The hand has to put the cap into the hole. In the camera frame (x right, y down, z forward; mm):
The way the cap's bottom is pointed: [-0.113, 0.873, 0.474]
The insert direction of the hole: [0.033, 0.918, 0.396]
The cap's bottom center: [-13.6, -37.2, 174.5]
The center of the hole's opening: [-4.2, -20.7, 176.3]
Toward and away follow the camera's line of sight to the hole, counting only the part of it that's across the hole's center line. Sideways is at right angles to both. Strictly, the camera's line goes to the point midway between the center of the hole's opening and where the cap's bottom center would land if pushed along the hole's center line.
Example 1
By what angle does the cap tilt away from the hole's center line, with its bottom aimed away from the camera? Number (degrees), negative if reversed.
5.6
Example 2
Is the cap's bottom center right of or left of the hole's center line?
Left
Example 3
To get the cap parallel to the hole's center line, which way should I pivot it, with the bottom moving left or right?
Right
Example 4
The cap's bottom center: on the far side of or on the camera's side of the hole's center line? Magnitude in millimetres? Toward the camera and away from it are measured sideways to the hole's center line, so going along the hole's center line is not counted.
Far side, 5.4 mm
